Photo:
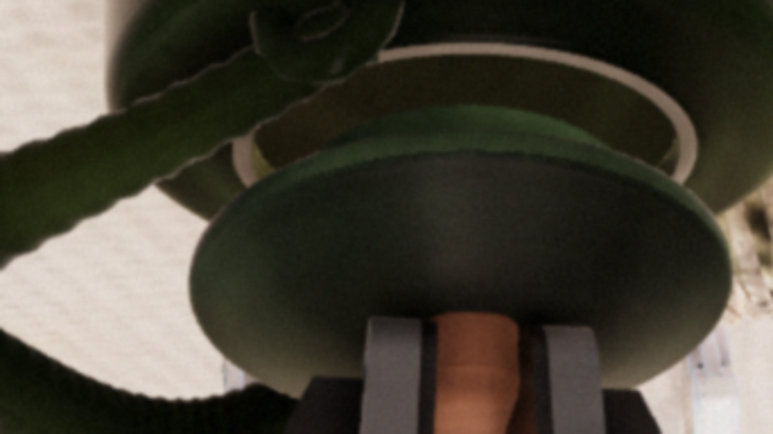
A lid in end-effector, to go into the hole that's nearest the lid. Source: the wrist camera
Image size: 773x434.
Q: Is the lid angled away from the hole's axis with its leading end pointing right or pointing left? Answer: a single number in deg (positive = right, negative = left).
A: -0.3
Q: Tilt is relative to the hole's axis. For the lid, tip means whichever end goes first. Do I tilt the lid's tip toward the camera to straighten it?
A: Yes.
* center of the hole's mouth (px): (467, 167)
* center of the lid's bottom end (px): (463, 211)
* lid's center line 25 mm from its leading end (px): (465, 410)
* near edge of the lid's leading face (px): (462, 102)
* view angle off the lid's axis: 56.7 deg
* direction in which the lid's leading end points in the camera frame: [-0.05, -0.74, 0.67]
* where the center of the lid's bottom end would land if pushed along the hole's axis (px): (463, 169)
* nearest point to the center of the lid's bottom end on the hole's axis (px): (467, 209)
